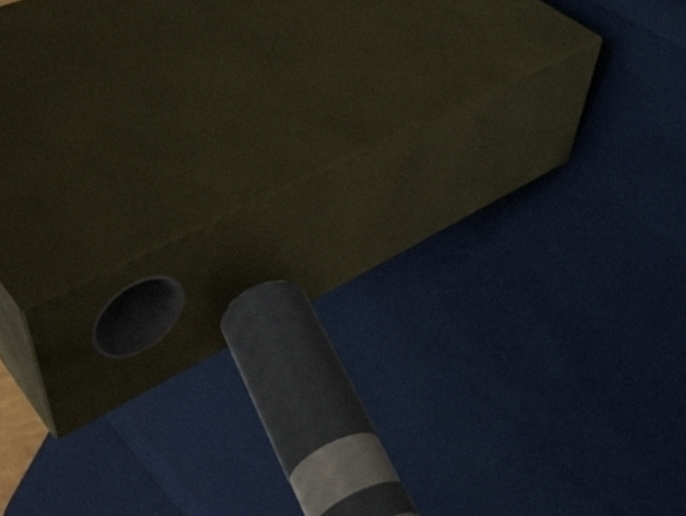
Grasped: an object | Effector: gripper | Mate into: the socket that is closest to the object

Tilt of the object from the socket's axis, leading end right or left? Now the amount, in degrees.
right, 15°
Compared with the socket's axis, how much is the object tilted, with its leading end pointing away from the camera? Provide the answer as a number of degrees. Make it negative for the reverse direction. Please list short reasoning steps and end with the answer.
If it were straight, the object would be seen about 57° from end-on
It's seen about 59° from end-on
Its tail end leans 59 - 57 = 2° away from the camera, so its leading end points toward the camera
Final answer: -2
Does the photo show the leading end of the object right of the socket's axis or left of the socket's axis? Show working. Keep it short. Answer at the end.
Leading end at (260,305), socket at (139,317)
Gap along the axis ≈ 8.0 mm
Pushed straight in, it lands at (216,259)
Its miss has a component of 96.2 px right
Scale that way ≈ 9.79 px/mm
Offset = 96.2 / 9.79 = 9.8 mm
Final answer: right
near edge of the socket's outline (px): (117,296)
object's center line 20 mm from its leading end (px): (343,479)
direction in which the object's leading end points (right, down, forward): [-0.42, -0.74, 0.53]
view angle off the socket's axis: 53°
